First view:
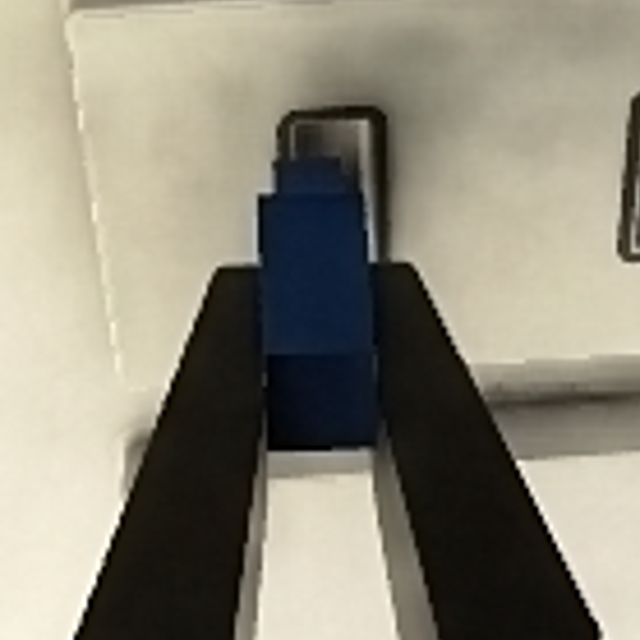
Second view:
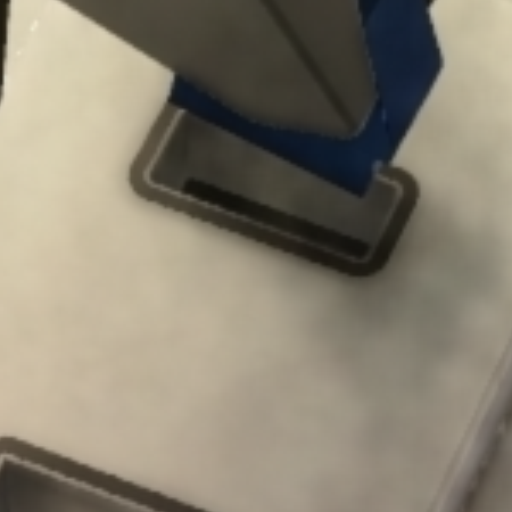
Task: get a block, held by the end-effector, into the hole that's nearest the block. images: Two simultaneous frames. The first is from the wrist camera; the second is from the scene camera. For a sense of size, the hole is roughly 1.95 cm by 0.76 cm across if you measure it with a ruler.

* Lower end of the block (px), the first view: (308,239)
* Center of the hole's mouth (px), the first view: (335,200)
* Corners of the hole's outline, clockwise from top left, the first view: (294,125), (369,120), (372,270), (302,275)
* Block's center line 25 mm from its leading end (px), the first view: (319,398)
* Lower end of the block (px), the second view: (282,119)
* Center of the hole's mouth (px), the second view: (273,183)
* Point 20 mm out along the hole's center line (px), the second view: (272,52)
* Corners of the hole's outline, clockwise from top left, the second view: (185,108), (400,188), (363,260), (148,179)
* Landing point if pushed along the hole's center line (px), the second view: (282,152)
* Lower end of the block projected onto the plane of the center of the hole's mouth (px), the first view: (305,206)
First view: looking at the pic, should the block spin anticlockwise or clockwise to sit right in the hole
anticlockwise
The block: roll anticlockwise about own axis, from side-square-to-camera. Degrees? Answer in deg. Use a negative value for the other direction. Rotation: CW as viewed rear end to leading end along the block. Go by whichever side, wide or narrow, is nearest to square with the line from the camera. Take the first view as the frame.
-2
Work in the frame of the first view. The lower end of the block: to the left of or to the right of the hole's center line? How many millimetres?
Left, 3 mm
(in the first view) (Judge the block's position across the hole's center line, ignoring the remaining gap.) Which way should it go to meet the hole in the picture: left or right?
Right
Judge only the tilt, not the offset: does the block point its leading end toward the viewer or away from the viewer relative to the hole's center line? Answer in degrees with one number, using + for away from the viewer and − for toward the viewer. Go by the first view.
9
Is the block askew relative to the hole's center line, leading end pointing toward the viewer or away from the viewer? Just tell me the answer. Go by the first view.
Away
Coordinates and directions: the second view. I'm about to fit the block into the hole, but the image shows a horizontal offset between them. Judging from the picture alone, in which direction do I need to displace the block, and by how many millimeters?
Left, 1 mm.
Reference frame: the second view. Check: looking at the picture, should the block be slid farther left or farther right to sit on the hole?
Farther left
